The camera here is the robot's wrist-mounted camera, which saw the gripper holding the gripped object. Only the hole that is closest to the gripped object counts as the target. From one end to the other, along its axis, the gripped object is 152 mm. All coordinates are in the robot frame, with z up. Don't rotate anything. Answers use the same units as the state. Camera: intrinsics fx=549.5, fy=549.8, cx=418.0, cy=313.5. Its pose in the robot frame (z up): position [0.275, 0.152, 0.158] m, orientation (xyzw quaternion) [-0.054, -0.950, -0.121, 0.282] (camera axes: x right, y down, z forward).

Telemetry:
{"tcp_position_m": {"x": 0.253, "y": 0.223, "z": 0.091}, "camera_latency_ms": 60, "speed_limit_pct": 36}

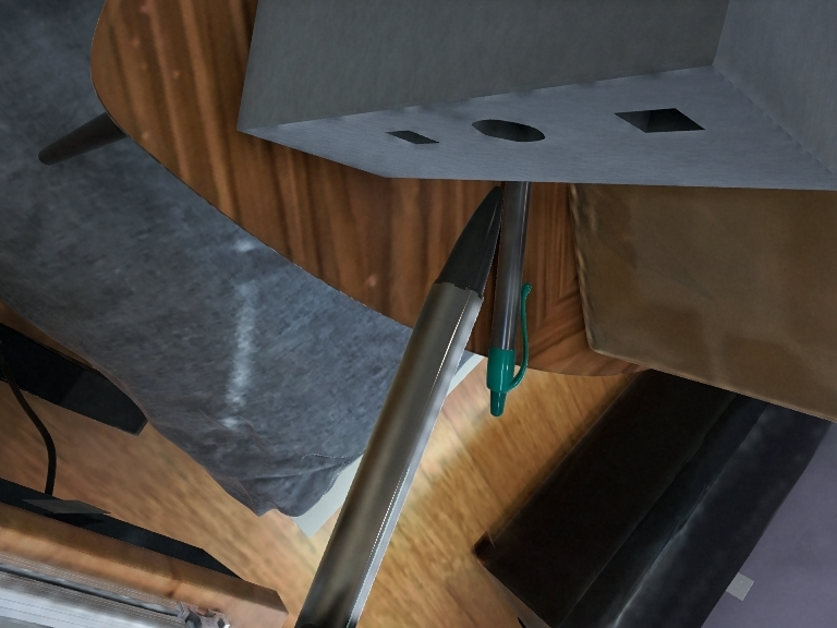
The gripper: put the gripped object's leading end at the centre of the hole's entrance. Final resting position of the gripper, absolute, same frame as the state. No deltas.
{"x": 0.252, "y": 0.214, "z": 0.092}

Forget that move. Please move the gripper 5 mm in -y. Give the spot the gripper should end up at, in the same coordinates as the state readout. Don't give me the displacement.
{"x": 0.253, "y": 0.218, "z": 0.091}
